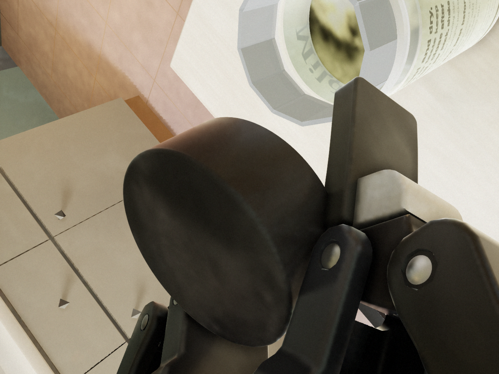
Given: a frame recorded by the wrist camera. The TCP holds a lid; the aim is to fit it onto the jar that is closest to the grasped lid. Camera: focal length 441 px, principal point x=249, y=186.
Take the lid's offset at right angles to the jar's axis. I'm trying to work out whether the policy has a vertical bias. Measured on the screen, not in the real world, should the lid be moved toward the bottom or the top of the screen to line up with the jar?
Top
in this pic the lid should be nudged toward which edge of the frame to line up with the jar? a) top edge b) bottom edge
a
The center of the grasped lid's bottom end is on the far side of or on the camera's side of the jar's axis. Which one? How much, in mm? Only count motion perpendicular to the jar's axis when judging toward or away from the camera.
8.4 mm to the far side
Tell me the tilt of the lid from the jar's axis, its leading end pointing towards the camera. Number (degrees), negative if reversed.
-1
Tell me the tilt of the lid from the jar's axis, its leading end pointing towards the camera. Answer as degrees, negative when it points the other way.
-1
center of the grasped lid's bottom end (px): x=253, y=211
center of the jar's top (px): x=295, y=50
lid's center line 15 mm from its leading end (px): x=210, y=243
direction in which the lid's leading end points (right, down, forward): [0.63, -0.44, 0.64]
